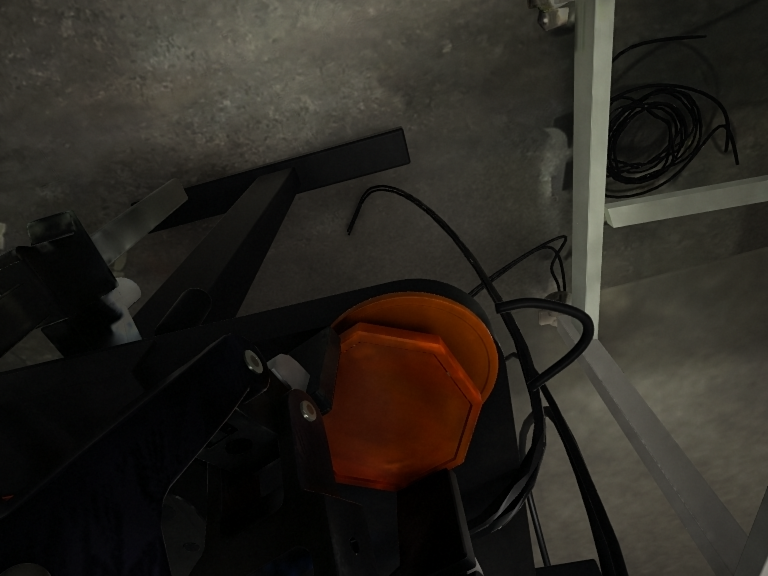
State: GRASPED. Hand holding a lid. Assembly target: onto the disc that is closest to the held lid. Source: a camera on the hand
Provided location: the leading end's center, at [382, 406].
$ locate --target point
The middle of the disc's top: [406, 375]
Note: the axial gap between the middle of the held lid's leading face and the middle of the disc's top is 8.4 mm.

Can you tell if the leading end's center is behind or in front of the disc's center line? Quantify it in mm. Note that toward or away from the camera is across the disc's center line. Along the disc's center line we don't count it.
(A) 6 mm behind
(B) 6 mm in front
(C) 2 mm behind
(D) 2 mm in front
A
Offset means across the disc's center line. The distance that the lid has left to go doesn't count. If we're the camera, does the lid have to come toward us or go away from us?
toward us
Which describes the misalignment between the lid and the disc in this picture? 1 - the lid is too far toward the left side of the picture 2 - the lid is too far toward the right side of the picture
1
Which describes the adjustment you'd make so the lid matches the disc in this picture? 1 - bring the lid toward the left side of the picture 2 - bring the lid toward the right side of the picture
2
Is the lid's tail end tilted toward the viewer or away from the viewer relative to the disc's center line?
Toward
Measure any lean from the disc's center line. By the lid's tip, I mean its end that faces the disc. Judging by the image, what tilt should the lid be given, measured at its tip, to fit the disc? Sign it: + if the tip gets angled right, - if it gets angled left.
-3°
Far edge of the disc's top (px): [409, 438]
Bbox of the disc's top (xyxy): [313, 297, 497, 438]
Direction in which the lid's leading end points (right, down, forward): [0.03, -0.39, 0.92]
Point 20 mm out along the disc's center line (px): [410, 417]
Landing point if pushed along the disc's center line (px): [382, 389]
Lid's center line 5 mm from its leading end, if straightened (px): [383, 417]
